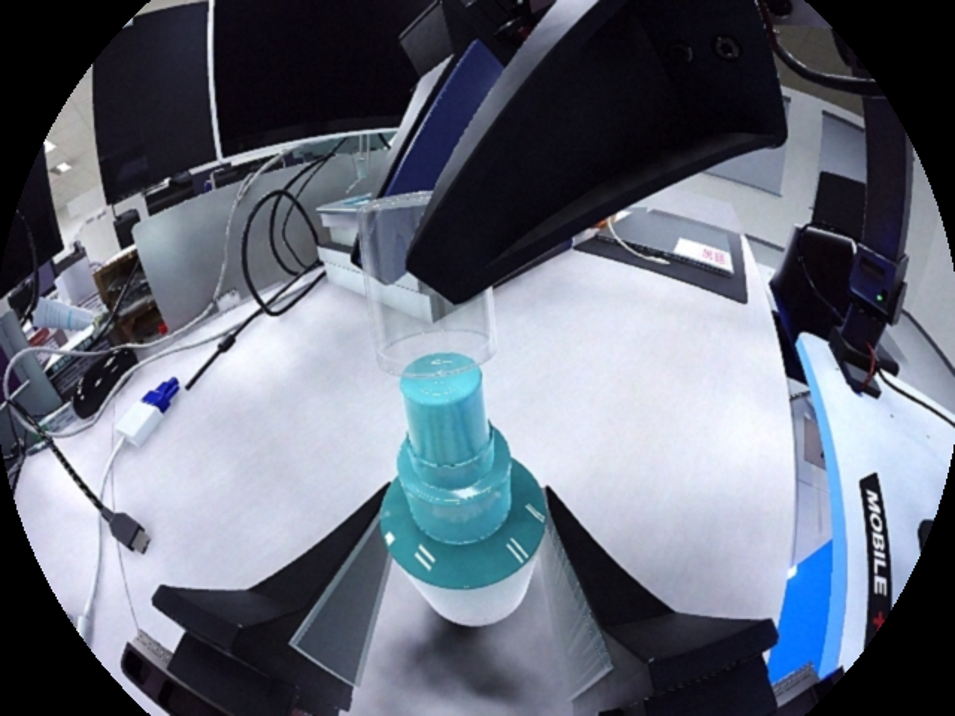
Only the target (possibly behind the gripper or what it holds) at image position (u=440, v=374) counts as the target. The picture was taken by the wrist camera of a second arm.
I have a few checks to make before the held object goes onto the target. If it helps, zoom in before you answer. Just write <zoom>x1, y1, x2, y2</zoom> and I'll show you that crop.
<zoom>240, 160, 570, 490</zoom>
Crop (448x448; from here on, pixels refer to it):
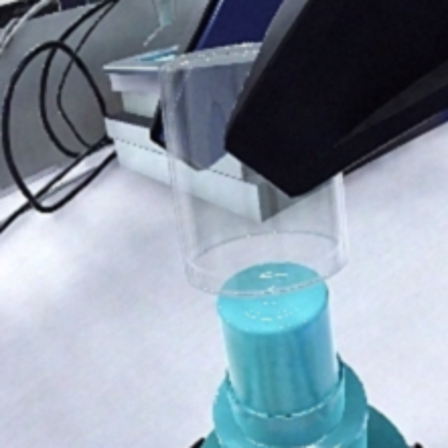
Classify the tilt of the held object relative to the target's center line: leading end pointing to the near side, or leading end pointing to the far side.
near side
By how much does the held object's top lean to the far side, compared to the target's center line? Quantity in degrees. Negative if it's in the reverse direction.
12
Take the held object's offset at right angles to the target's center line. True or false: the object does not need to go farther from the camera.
True
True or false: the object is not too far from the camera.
False
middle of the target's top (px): (271, 292)
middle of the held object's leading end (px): (266, 259)
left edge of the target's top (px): (214, 299)
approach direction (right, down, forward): [0.03, 0.81, 0.59]
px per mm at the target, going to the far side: 4.9
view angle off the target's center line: 52°
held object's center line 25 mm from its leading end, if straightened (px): (244, 55)
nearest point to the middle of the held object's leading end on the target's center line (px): (268, 267)
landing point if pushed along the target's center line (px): (269, 284)
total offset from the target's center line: 2 mm
